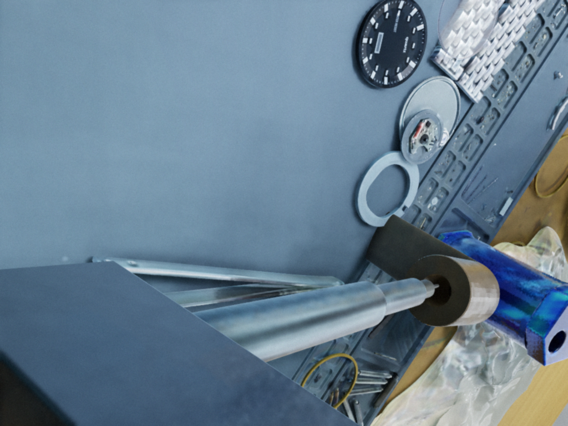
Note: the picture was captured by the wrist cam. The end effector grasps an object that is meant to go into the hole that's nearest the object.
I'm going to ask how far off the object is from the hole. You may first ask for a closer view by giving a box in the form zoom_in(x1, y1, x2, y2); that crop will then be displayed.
zoom_in(390, 210, 520, 340)
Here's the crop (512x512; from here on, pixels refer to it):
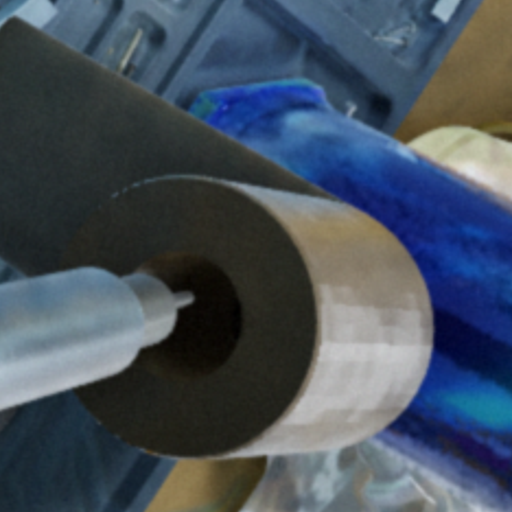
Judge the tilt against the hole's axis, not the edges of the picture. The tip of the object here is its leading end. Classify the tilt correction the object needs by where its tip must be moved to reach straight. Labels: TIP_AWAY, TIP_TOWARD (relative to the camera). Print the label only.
TIP_TOWARD
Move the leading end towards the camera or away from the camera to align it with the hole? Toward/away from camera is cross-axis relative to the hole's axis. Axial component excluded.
Away
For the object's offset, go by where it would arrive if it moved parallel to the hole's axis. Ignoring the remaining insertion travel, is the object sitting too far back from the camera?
No.
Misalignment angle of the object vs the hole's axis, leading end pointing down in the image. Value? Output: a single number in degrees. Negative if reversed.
-6.9
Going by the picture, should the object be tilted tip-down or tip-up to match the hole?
tip-down
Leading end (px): [188, 297]
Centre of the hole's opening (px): [179, 316]
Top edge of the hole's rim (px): [181, 251]
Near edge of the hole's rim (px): [241, 320]
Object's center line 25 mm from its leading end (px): [53, 332]
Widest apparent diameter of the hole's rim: 130 px
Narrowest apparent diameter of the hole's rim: 122 px
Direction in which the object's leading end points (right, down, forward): [0.59, 0.01, 0.81]
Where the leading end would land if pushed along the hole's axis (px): [223, 300]
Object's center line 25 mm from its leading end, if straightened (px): [44, 287]
